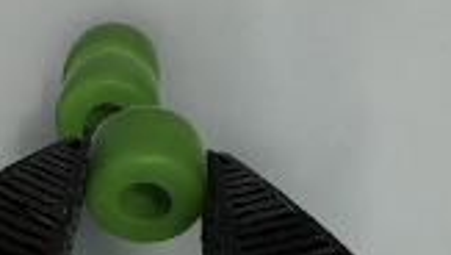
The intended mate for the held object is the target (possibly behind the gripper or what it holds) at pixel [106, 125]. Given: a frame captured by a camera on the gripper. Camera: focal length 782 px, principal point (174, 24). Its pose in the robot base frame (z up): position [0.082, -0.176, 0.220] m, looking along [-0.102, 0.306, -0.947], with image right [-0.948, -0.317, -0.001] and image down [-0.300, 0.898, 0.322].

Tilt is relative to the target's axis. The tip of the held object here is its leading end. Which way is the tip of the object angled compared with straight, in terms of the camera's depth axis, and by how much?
Toward the camera, 12.6°
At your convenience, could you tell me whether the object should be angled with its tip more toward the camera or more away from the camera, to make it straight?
Away
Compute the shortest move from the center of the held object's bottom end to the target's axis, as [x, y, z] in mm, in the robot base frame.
[10.1, 3.9, 0.0]
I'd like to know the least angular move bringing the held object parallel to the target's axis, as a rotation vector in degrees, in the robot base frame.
[12, 4, 0]
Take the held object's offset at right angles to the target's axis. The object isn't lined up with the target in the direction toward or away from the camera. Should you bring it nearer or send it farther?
Farther
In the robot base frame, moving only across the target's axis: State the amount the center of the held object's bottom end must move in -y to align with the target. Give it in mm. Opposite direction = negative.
-3.9
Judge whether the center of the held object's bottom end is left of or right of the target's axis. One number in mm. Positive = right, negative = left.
+10.7
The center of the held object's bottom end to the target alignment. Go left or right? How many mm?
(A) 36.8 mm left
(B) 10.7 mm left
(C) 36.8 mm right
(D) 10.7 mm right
B
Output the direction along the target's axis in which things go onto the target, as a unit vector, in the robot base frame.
[0.00, 0.00, -1.00]
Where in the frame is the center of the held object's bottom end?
(147, 146)
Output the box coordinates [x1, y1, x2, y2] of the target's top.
[56, 78, 157, 170]
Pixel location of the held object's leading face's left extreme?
(92, 140)
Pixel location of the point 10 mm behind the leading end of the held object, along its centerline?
(146, 175)
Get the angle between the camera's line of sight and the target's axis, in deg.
26.5°
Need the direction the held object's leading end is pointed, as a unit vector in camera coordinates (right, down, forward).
[0.01, -0.52, 0.85]
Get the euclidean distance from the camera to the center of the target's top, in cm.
20.2 cm
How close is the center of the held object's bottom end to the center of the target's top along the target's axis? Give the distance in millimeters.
12.4 mm
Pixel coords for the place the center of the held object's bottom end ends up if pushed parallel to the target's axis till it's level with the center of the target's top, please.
(149, 123)
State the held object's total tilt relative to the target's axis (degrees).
12.6°
